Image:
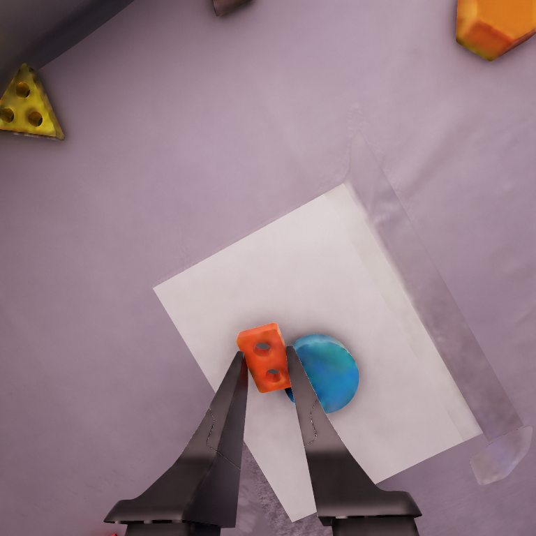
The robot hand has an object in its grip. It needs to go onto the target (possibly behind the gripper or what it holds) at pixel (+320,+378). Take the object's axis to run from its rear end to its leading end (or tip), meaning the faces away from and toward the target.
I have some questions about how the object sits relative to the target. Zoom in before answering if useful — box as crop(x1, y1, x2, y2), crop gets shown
crop(110, 230, 410, 530)
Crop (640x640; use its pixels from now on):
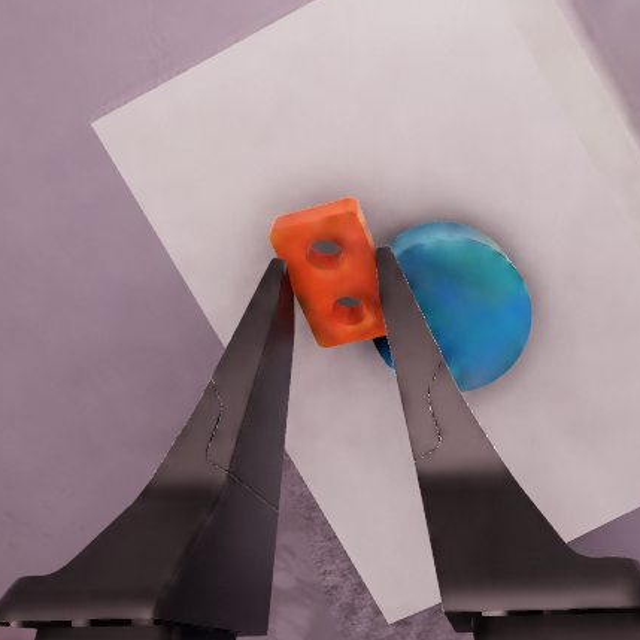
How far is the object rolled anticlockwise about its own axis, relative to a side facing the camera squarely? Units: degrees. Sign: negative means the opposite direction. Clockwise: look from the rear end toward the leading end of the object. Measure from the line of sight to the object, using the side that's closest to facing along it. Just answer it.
23.4
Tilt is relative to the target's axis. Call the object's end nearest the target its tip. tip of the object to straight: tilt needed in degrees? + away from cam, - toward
+14.5°
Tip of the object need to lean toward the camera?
No
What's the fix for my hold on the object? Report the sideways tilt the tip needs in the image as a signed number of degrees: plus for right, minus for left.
-3.7°
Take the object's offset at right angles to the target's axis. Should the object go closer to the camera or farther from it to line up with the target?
Farther
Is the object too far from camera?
No
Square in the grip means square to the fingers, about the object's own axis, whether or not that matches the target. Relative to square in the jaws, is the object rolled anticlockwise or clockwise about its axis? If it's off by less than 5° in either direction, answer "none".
anticlockwise
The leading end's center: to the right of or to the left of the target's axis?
left
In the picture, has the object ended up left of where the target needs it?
Yes
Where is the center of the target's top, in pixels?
(449, 317)
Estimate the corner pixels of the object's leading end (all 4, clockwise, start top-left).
(270, 217), (356, 194), (401, 313), (321, 331)
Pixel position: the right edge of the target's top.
(532, 306)
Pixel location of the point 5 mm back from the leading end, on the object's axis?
(336, 278)
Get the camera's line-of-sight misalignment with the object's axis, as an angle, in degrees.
40.3
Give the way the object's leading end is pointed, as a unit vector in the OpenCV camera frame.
[0.06, -0.32, 0.94]
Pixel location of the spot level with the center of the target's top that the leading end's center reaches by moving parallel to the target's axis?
(339, 252)
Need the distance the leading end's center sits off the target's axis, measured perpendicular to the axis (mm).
40.5
